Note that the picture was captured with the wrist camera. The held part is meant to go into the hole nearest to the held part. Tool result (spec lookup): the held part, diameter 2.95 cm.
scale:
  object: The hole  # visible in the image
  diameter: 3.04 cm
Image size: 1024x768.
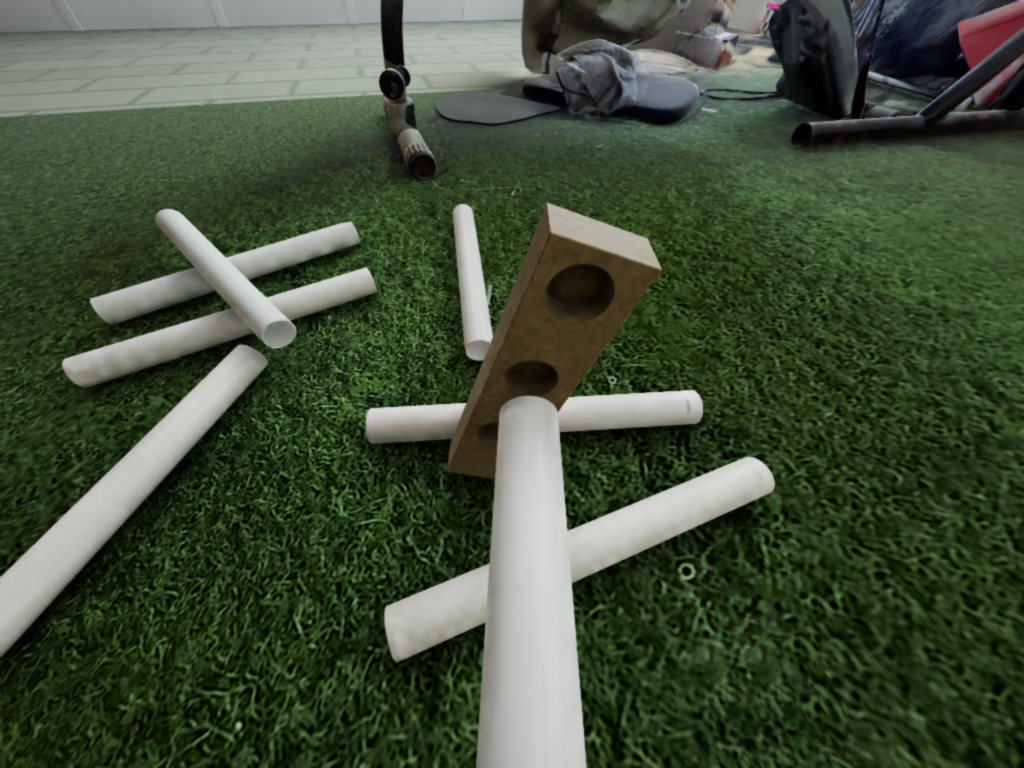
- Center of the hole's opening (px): (530, 379)
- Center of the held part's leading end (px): (528, 415)
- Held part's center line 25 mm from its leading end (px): (528, 456)
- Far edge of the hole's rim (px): (531, 397)
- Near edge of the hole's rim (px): (530, 360)
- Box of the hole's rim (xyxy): [503, 360, 558, 397]
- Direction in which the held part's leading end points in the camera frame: [0.03, -0.70, 0.71]
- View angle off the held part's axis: 49°
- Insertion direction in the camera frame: [0.00, -0.76, 0.65]
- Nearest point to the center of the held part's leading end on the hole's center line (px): (532, 415)
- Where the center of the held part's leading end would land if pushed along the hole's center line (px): (527, 380)
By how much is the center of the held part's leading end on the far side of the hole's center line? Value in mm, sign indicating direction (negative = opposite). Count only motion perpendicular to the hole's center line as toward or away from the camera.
0.1
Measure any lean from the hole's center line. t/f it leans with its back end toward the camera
true
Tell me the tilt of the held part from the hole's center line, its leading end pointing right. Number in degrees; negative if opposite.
1
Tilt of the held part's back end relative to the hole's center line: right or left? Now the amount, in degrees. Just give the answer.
1° left
